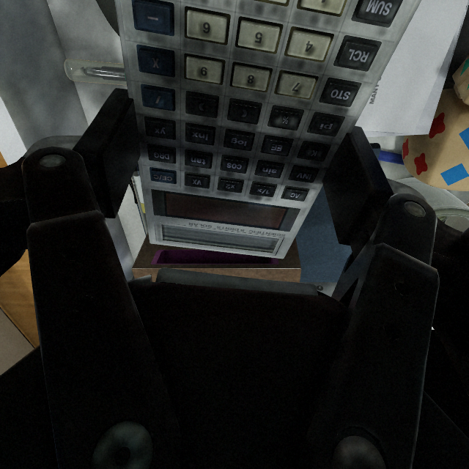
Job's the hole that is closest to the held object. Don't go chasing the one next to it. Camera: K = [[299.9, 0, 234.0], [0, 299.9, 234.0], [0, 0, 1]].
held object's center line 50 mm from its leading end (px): (231, 172)

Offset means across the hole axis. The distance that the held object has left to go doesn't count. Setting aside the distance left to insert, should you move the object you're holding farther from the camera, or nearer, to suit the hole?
Farther
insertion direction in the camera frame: [0.05, 0.79, 0.62]

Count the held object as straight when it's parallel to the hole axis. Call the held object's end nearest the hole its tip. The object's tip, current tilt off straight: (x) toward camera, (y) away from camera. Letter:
y

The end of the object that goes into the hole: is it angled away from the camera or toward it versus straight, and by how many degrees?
Away from the camera, 17°
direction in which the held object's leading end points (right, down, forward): [-0.15, 0.58, 0.80]

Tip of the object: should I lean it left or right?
Right.
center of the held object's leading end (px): (218, 243)
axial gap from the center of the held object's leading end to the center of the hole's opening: 23.7 mm

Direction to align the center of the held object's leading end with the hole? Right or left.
left

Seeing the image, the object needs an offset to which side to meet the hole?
The left

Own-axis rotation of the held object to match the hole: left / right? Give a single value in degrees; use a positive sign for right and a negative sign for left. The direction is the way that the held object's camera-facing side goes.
-1

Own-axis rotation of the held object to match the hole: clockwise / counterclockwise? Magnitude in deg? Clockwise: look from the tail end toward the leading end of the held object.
clockwise, 1°
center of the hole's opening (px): (214, 256)
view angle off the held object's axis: 35°
